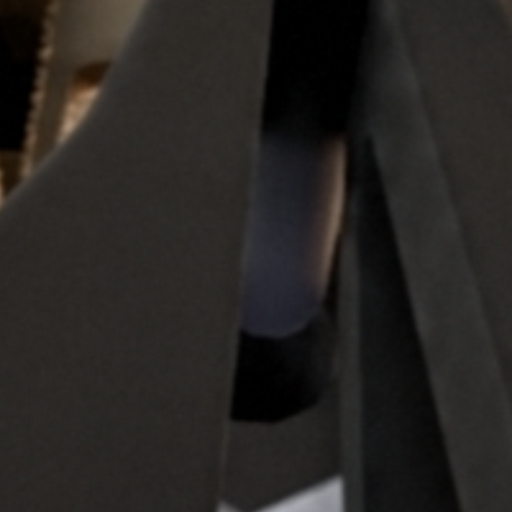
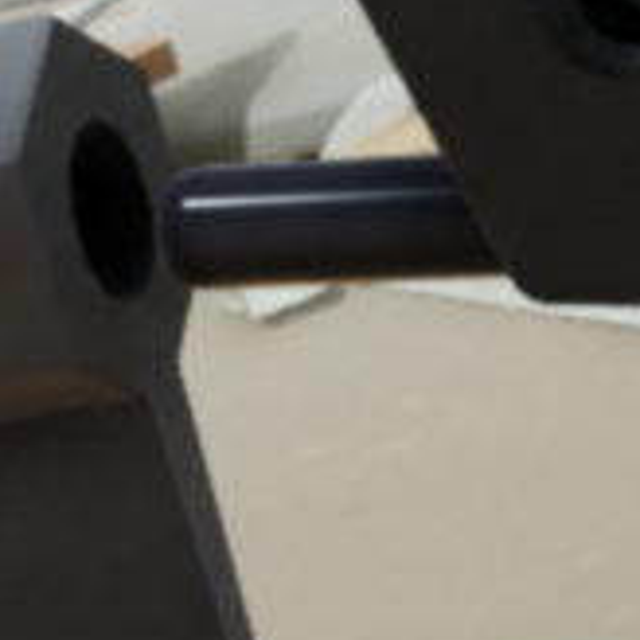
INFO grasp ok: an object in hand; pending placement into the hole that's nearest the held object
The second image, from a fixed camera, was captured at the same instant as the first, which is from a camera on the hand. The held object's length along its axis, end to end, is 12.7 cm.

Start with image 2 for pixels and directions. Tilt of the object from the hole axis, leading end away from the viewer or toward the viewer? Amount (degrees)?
0.8° toward

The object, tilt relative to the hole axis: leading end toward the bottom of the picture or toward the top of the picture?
up

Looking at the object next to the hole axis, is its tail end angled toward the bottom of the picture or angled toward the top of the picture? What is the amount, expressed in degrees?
7.9° down

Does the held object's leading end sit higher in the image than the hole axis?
no

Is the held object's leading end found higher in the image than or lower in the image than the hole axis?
lower
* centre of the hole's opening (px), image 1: (257, 348)
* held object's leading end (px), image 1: (267, 301)
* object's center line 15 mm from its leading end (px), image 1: (286, 167)
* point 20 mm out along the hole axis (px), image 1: (275, 210)
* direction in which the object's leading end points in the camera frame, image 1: [-0.05, 0.60, 0.80]
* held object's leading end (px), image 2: (173, 230)
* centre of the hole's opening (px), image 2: (112, 211)
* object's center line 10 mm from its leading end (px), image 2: (329, 222)
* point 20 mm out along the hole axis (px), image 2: (418, 147)
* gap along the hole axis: 3.7 mm
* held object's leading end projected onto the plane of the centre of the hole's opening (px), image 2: (118, 241)
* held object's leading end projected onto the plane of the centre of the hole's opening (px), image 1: (264, 324)

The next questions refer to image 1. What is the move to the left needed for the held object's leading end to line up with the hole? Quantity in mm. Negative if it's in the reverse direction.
+0.3

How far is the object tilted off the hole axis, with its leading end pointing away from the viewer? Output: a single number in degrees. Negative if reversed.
-8.0

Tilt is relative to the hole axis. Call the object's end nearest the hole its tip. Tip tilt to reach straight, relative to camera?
8.0° away from the camera.
